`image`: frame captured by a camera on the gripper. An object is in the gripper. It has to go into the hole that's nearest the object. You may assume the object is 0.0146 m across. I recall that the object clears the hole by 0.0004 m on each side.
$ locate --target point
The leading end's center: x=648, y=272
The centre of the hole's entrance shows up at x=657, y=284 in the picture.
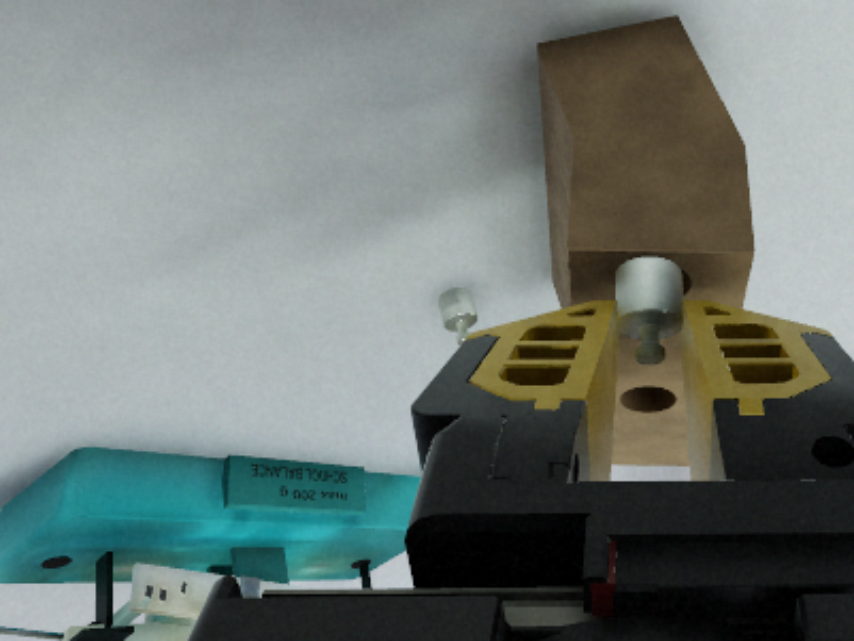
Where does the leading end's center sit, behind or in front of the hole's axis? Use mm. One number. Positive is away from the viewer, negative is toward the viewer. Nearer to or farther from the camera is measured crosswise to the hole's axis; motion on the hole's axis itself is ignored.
-5.5
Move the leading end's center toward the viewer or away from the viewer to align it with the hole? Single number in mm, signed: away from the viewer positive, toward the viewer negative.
5.5
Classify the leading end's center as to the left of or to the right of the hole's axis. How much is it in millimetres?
1.9 mm left
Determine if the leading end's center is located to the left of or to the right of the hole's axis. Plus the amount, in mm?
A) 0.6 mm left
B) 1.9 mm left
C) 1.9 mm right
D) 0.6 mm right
B
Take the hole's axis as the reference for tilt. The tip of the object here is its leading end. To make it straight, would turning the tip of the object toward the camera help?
No
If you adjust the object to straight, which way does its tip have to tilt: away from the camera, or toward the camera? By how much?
Away from the camera, 4 degrees
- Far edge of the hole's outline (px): x=657, y=302
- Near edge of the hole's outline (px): x=657, y=264
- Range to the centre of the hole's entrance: 20.8 cm
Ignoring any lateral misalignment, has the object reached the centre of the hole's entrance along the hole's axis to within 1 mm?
Yes
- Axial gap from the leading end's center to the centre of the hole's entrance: 0.7 mm
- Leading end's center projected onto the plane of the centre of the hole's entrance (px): x=648, y=270
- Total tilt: 4 deg
